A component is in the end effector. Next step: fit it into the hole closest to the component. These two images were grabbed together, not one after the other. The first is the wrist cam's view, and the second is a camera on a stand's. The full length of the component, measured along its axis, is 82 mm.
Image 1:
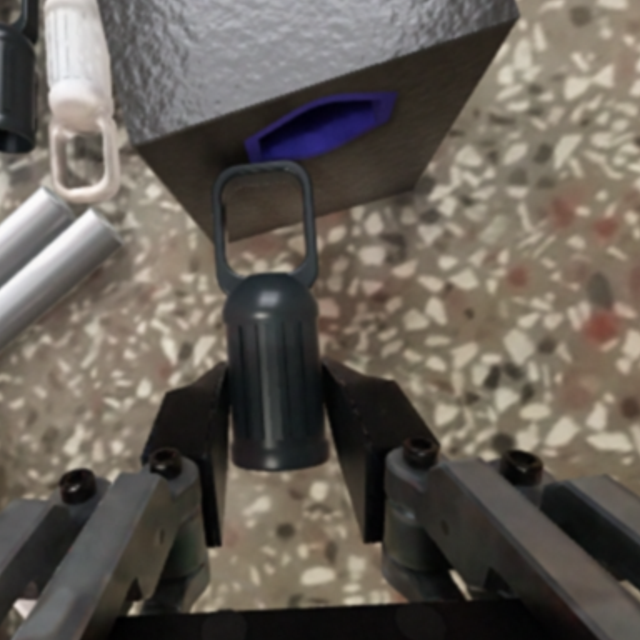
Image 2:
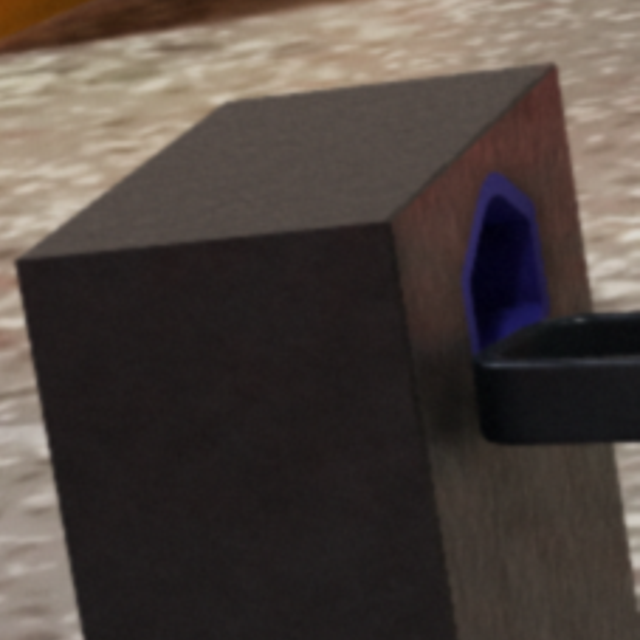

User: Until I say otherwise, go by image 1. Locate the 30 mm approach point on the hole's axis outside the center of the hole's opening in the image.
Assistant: (347, 237)
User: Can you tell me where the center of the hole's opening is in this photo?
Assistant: (318, 130)
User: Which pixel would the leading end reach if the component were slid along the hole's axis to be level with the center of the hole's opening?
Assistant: (258, 160)
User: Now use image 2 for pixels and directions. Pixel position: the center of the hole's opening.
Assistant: (506, 293)
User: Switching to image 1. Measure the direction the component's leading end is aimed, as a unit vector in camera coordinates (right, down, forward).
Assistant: [-0.07, -1.00, 0.04]
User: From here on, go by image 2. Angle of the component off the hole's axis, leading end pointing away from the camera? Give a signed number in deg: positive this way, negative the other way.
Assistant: 10
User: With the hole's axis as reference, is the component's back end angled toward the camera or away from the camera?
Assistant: Toward
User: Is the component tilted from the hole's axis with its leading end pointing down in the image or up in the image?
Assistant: Up
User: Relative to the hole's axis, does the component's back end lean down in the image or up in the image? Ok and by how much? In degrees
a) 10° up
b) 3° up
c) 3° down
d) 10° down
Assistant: c
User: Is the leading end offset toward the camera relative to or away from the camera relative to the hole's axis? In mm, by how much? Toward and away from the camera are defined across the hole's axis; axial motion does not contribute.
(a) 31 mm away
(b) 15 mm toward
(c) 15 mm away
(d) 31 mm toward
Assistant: b
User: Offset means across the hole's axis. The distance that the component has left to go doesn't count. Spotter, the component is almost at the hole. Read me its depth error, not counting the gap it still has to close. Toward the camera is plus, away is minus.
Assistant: +15 mm
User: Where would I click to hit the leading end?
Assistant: (501, 379)
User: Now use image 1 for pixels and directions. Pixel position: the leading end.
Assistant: (260, 168)
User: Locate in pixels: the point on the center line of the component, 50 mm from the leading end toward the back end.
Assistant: (272, 344)
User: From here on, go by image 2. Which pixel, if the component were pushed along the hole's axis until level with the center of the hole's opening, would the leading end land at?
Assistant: (481, 381)
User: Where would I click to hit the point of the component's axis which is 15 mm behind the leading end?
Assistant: (617, 375)
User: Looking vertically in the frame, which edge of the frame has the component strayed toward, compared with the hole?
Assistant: The bottom edge
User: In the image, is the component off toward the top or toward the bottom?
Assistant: Bottom
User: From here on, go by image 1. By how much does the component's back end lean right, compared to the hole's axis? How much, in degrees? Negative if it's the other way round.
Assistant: -10
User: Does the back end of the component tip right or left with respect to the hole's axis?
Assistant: Left
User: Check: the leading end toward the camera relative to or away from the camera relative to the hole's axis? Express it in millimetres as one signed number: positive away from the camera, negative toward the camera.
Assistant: 5
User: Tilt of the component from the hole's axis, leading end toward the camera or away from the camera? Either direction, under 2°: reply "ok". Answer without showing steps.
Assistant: ok
